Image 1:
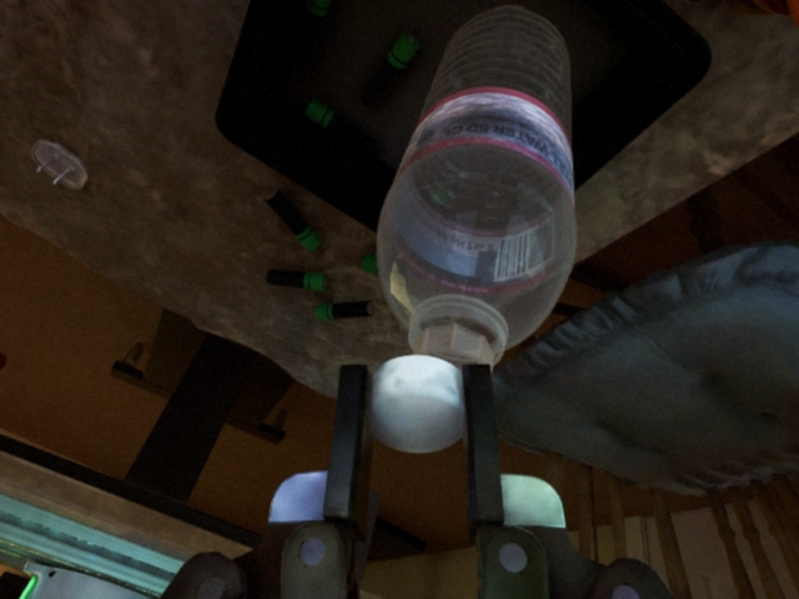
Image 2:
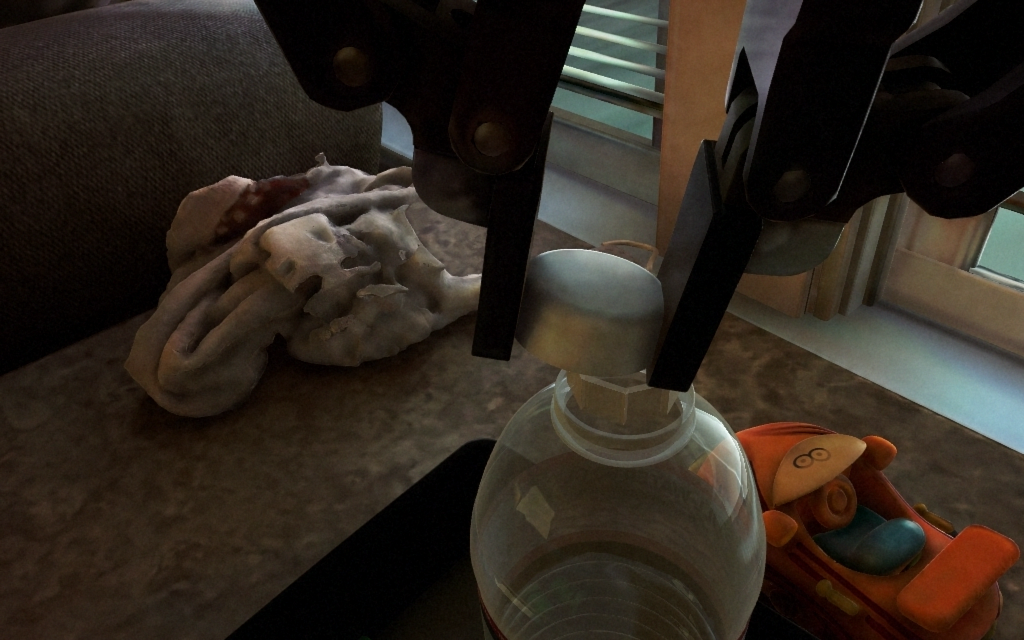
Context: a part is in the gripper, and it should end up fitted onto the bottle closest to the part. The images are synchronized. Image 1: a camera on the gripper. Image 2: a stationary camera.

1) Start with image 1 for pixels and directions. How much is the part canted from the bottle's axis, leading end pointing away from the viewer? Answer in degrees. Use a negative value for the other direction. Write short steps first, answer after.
Leading end at (417, 390)
10 mm back along its center line: (416, 421)
If it were straight, that would be at (409, 424)
The difference has a component of 3.3 px toward the viewer
At about 1.96 px/mm, that's 3.3 / 1.96 = 1.7 mm
Its tail end leans asin(1.7 / 10) = 10° that way, so its leading end points away from the viewer
Answer: +10
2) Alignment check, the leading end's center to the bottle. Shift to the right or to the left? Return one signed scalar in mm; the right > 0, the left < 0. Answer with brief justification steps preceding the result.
Leading end at (417, 390), bottle at (450, 372)
Gap along the axis ≈ 5.9 mm
Pushed straight on, it lands at (421, 372)
Its miss has a component of 27.8 px to the left
Scale that way ≈ 3.77 px/mm
Offset = 27.8 / 3.77 = 7.4 mm
Answer: +7.4
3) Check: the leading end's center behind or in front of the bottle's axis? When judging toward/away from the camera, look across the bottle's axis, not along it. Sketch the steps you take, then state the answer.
Image 1: leading end at (417, 390), bottle at (450, 372)
Image 2: leading end at (584, 333), bottle at (626, 353)
Let g be the gap along the axis, d the offset away from image 1's camera, and s the offset to the right in image 1
s ≈ -7.4 mm
In image 1 it looks 6.4 mm out along the axis: 0.82 g + 0.57 d + 0.02 s = 6.4
In image 2 it looks 3.0 mm out along the axis: 0.77 g - 0.64 d - 0.05 s = 3.0
Solving: g = 5.9 mm, d = 3.0 mm
Answer: behind
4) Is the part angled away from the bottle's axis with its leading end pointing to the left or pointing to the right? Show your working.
Leading end at (417, 390)
10 mm back along its center line: (416, 421)
If it were straight, that would be at (409, 424)
The difference has a component of 6.4 px to the right
At about 4.04 px/mm, that's 6.4 / 4.04 = 1.6 mm
Its tail end leans asin(1.6 / 10) = 9° that way, so its leading end points to the left
Answer: left
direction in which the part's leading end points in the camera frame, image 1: [0.04, -0.62, 0.78]
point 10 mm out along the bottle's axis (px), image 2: (629, 309)
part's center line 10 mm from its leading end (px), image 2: (595, 284)
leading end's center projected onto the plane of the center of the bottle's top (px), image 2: (583, 358)
